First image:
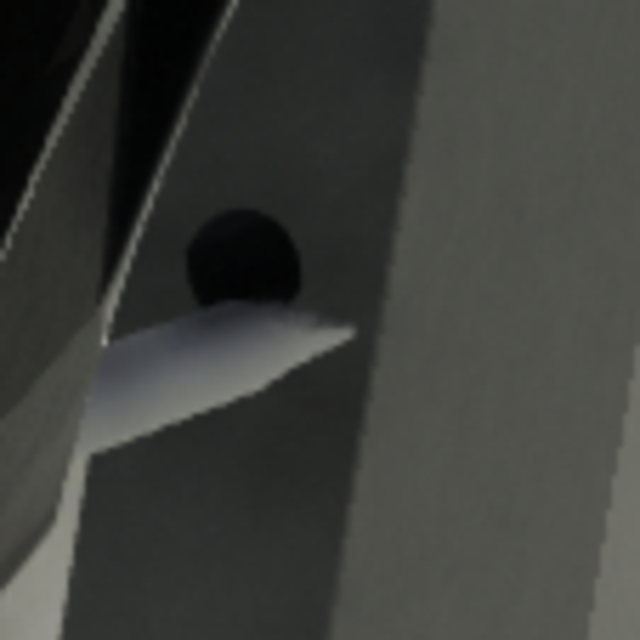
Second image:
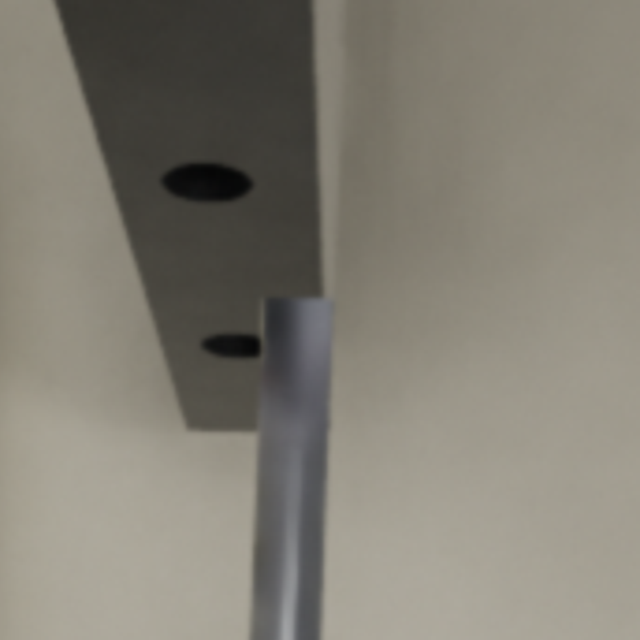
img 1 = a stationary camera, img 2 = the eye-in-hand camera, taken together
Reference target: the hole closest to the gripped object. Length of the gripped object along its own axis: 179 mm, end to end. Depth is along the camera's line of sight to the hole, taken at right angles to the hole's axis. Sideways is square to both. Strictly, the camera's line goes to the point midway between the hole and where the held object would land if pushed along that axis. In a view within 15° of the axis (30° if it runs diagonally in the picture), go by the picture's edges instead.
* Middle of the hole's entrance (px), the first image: [243, 268]
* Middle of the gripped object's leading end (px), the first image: [309, 320]
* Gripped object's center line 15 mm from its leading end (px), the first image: [219, 353]
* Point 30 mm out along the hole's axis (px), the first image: [53, 345]
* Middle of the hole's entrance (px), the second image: [207, 183]
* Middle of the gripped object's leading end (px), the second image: [298, 301]
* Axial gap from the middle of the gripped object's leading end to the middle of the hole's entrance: 9 mm
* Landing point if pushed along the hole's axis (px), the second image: [302, 184]
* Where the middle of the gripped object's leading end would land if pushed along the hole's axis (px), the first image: [361, 297]
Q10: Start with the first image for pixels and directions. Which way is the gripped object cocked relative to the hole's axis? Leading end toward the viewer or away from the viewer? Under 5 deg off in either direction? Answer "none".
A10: none
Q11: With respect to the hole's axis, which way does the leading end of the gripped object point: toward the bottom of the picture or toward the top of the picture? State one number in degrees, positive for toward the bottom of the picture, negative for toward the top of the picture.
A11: 0.9
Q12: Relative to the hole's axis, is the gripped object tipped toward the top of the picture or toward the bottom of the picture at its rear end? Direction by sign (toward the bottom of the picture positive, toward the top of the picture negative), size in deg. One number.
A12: -0.9
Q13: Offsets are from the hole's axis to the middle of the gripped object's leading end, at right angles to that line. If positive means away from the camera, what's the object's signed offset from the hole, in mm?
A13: -6 mm
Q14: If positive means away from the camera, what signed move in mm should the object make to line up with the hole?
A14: +6 mm
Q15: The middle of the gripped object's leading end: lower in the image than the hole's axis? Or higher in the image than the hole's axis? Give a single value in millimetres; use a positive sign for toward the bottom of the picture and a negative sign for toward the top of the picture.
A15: 4
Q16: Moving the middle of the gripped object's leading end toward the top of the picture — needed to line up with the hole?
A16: Yes
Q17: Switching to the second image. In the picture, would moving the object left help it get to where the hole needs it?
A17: Yes
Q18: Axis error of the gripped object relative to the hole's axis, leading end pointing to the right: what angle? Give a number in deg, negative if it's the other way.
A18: -0.2
